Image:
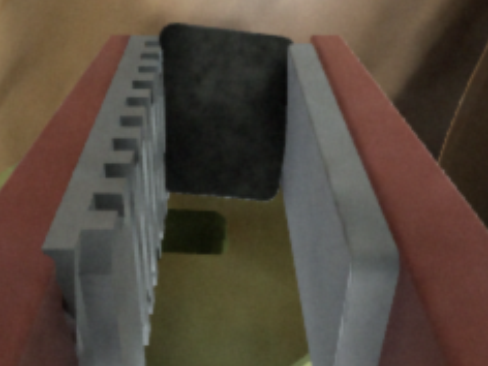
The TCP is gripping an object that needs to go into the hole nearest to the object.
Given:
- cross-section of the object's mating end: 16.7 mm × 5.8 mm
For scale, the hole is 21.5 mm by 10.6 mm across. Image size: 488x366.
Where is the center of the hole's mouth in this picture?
(157, 229)
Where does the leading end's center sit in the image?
(217, 196)
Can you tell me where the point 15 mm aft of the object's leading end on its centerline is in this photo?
(227, 81)
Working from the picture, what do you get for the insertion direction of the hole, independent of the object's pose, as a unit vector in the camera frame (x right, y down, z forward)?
[-0.10, 0.83, 0.55]
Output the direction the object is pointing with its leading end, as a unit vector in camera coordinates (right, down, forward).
[-0.08, 0.96, 0.25]
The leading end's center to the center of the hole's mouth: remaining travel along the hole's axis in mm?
11.6 mm
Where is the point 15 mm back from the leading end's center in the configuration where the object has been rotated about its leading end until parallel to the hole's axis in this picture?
(229, 92)
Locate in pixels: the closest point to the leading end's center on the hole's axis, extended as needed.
(160, 164)
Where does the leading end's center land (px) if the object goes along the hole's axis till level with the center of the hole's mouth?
(209, 263)
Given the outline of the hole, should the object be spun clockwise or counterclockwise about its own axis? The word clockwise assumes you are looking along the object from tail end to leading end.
Counterclockwise
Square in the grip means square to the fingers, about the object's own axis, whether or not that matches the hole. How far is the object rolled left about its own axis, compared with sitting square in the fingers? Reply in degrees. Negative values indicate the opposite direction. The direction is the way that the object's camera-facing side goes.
-1
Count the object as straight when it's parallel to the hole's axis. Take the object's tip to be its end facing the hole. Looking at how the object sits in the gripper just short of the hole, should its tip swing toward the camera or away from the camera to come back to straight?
Its tip should swing 19° away from the camera.
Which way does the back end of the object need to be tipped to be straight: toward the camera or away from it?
The back end needs to be tipped toward the camera.
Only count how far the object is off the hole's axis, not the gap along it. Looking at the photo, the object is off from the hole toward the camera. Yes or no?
Yes
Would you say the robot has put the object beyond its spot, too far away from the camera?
No
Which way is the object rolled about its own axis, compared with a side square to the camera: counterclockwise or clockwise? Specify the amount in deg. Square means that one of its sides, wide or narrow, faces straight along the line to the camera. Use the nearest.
Counterclockwise, 2°
